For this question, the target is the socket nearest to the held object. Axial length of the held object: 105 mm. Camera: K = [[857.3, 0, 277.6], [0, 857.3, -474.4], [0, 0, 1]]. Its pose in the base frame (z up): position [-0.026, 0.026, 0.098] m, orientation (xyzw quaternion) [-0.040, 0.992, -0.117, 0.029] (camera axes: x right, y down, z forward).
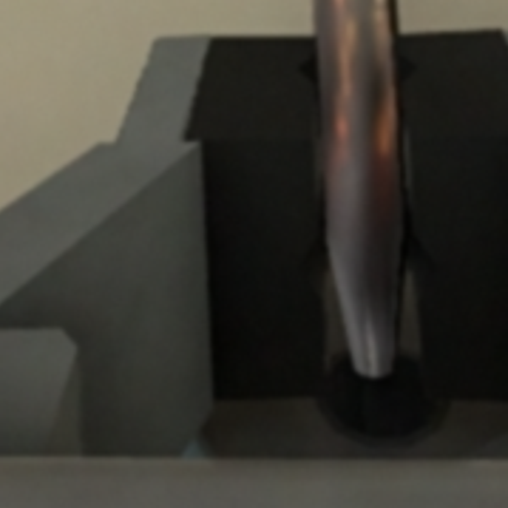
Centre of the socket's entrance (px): (380, 391)
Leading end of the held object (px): (375, 365)
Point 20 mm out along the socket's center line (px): (363, 110)
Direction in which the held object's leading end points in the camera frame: [0.04, 0.93, -0.36]
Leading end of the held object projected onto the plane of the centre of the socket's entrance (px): (376, 388)
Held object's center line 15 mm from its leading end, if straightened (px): (362, 154)

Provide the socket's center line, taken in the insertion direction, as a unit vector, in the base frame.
[-0.13, 0.99, 0.00]

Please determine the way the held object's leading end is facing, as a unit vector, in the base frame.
[-0.13, 0.98, 0.13]

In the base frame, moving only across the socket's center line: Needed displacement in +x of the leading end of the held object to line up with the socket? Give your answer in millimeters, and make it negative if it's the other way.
-0.3

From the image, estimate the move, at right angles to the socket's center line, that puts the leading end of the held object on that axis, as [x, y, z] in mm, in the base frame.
[-0.3, 0.0, 0.4]

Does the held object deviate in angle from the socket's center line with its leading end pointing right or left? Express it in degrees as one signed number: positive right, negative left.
0

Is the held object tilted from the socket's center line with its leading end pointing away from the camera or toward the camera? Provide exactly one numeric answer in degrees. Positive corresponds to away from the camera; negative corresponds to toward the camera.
-7

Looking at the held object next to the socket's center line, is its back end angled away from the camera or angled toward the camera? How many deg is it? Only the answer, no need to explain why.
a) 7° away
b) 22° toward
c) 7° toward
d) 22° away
a

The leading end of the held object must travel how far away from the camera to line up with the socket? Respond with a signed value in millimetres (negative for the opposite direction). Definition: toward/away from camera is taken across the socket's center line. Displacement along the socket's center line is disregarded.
-0.4
